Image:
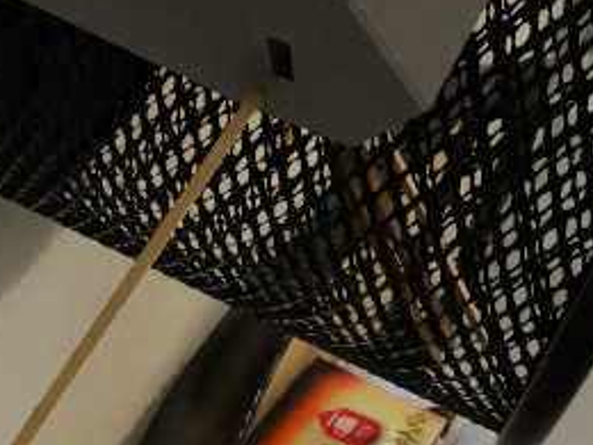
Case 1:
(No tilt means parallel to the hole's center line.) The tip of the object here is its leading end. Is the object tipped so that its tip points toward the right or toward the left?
Its tip points toward the right.
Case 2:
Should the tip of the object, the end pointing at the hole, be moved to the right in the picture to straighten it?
No
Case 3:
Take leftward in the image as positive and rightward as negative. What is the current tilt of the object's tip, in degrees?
-5°
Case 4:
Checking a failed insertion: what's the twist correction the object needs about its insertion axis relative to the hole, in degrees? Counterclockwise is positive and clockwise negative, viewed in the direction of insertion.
21°
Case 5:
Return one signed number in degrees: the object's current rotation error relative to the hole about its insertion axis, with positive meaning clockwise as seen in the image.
21
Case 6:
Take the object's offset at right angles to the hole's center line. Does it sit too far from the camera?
Yes.
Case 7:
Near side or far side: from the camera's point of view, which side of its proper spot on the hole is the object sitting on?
Far side
